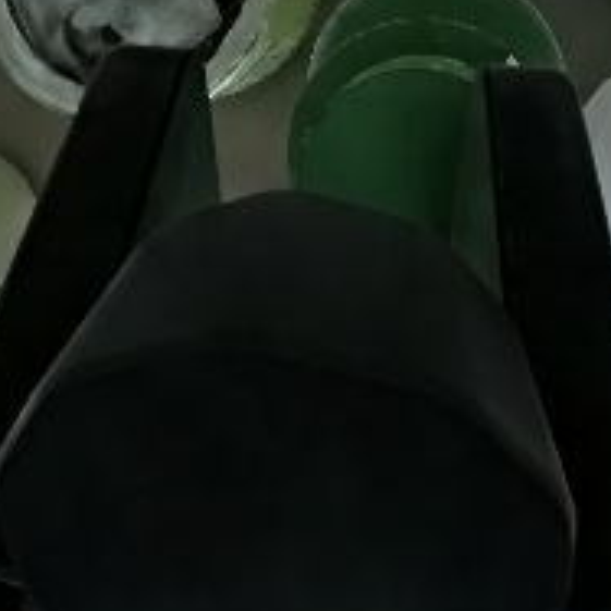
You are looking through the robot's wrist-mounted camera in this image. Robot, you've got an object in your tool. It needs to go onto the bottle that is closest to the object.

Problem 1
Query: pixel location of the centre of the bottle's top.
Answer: (415, 188)
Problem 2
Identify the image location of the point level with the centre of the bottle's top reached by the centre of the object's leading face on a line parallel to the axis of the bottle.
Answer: (363, 247)
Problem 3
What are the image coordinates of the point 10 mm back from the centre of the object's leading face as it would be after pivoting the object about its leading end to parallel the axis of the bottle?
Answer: (263, 485)
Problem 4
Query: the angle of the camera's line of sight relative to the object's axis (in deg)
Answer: 34 degrees
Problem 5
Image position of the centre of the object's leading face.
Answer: (305, 386)
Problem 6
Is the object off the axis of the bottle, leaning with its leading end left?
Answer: yes
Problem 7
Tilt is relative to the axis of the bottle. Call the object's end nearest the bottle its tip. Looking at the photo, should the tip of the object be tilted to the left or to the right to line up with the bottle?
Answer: To the right.
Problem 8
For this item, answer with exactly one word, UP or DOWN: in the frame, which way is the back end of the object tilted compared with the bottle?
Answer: DOWN
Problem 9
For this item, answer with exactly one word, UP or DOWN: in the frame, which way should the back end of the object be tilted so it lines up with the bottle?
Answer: UP
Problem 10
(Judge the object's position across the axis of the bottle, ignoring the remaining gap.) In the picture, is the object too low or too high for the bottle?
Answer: It's too low in the picture.
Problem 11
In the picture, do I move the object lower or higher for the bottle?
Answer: Move it higher in the picture.
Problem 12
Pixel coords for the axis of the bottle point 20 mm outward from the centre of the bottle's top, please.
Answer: (398, 257)
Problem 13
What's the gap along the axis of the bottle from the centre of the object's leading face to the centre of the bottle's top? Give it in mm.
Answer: Hard to tell from nearly end-on: probably 25 to 36 mm. A side view would help.
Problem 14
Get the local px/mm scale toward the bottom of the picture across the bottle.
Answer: 11.8
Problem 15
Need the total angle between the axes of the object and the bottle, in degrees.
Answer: 9 degrees
